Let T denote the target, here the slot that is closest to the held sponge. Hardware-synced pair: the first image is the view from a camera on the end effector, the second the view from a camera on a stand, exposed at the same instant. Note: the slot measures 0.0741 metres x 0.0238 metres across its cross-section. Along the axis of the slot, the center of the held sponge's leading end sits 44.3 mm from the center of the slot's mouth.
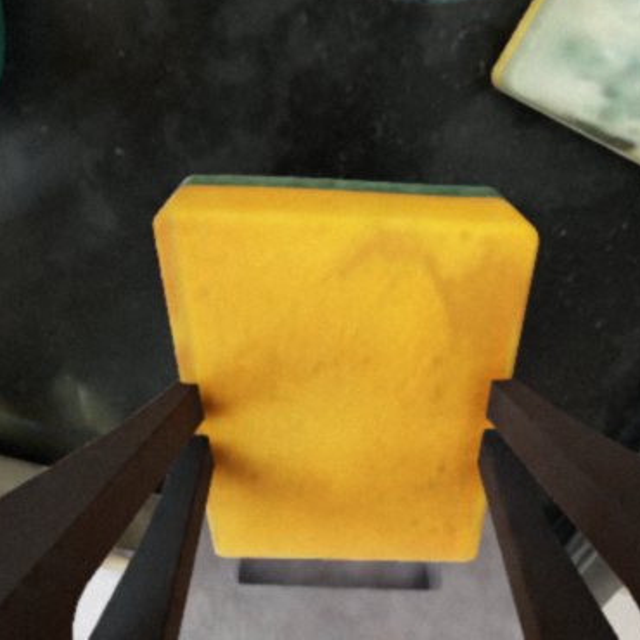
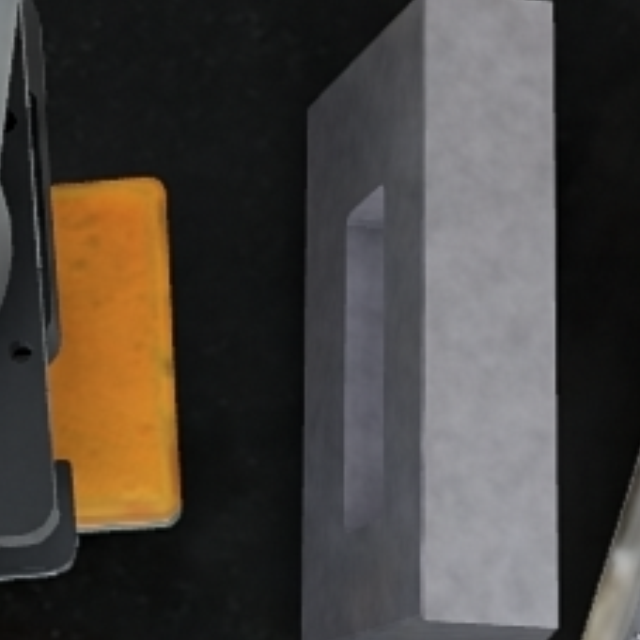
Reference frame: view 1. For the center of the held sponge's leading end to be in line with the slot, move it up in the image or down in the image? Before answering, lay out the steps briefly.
Leading end at [343, 522], slot at [338, 546]
Gap along the axis ≈ 44.3 mm
Pushed straight in, it lands at [331, 560]
Its miss has a component of 13.7 px down in the image
Scale that way ≈ 3.33 px/mm
Offset = 13.7 / 3.33 = 4.1 mm
Answer: Up
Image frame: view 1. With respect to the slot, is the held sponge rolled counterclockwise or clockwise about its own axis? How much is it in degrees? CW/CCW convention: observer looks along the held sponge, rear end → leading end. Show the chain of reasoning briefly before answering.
Across its leading end, its midline runs from [224, 520] to [463, 524]
Matched to the slot, that would run from [224, 521] to [463, 522]
So it's rolled about 1° clockwise
Answer: Clockwise, 1°
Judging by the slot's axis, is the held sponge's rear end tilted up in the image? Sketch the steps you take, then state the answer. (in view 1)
Leading end at [343, 522]
50 mm back along its center line: [345, 397]
If it were straight, that would be at [365, 452]
The difference has a component of 58.9 px up in the image
At about 4.26 px/mm, that's 58.9 / 4.26 = 13.8 mm
Its rear end leans asin(13.8 / 50) = 16° that way, so its leading end points down in the image
Answer: Yes
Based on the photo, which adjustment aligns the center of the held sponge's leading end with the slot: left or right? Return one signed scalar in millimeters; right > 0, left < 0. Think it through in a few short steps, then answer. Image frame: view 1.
Leading end at [343, 522], slot at [338, 546]
Gap along the axis ≈ 44.3 mm
Pushed straight in, it lands at [331, 560]
Its miss has a component of 7.4 px left
Scale that way ≈ 2.74 px/mm
Offset = 7.4 / 2.74 = 2.7 mm
Answer: 2.7
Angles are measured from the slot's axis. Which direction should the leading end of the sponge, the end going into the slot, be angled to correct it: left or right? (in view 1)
left
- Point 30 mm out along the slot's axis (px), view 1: [346, 521]
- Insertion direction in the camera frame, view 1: [-0.06, 0.75, 0.66]
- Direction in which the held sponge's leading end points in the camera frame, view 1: [0.01, 0.90, 0.43]
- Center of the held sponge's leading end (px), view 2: [174, 351]
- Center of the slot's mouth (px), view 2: [364, 360]
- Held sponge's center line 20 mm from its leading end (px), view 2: [80, 357]
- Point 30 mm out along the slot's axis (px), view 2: [232, 349]
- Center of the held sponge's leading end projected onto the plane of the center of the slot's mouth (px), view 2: [370, 368]
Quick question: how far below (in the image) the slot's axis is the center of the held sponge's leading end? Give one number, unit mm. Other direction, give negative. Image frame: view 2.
1.5
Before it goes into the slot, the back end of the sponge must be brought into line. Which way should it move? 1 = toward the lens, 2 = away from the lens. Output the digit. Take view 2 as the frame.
1
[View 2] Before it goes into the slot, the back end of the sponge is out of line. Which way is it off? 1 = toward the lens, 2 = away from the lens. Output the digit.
2
